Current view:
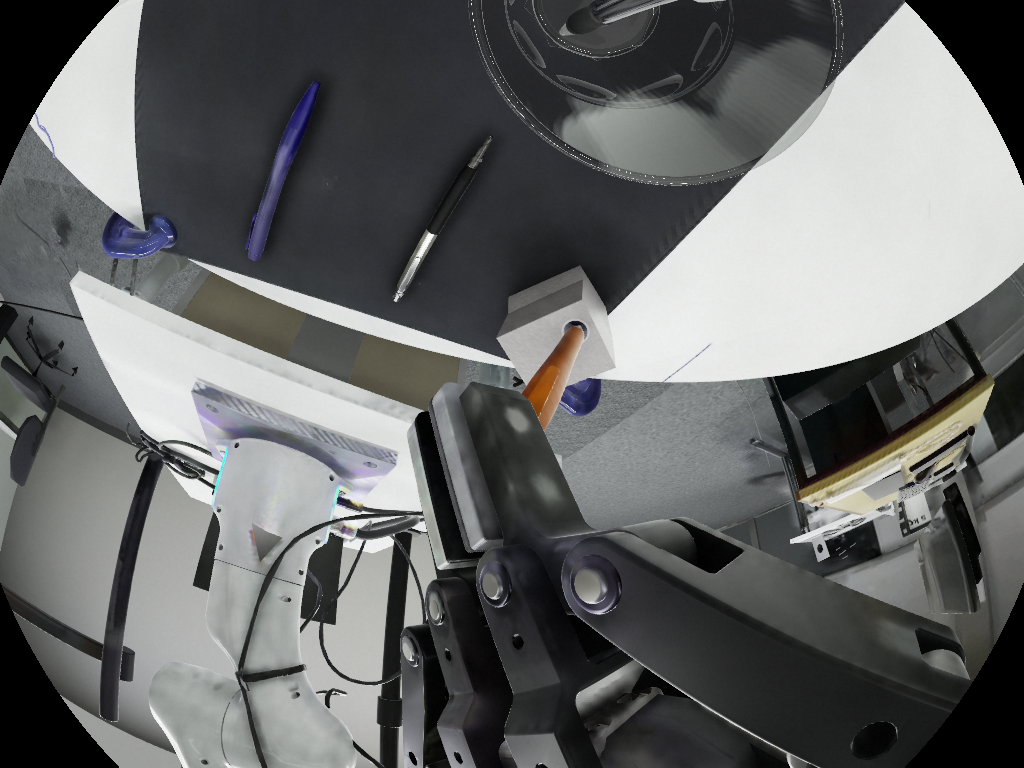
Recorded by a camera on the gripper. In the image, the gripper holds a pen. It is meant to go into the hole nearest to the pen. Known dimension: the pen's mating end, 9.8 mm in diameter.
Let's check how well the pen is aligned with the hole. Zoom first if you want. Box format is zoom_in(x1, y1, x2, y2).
zoom_in(530, 280, 630, 380)
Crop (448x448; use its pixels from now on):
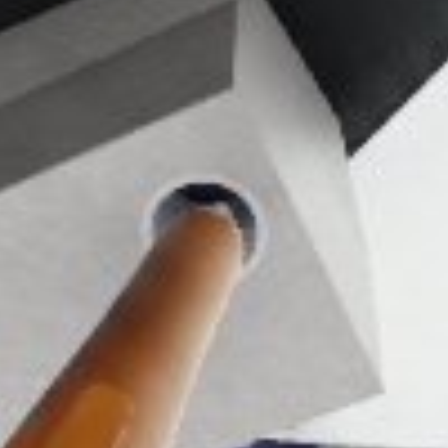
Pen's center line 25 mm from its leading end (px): (191, 268)
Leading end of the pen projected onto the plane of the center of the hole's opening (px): (221, 206)
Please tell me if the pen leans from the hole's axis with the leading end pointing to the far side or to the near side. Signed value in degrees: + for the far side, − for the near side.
10
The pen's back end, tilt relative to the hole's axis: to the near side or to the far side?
Near side
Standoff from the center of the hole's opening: 2.1 mm
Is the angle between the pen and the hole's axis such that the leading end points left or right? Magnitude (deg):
7 degrees right
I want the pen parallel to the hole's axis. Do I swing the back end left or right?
Right
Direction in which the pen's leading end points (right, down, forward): [0.30, -0.38, 0.88]
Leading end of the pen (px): (221, 213)
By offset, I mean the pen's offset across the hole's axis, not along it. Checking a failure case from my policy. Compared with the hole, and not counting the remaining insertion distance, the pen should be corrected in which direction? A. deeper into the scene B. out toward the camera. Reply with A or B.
A
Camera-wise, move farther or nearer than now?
Farther
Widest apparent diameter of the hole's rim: 109 px
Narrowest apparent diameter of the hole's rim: 98 px
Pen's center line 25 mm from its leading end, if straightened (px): (215, 307)
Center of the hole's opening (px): (203, 232)
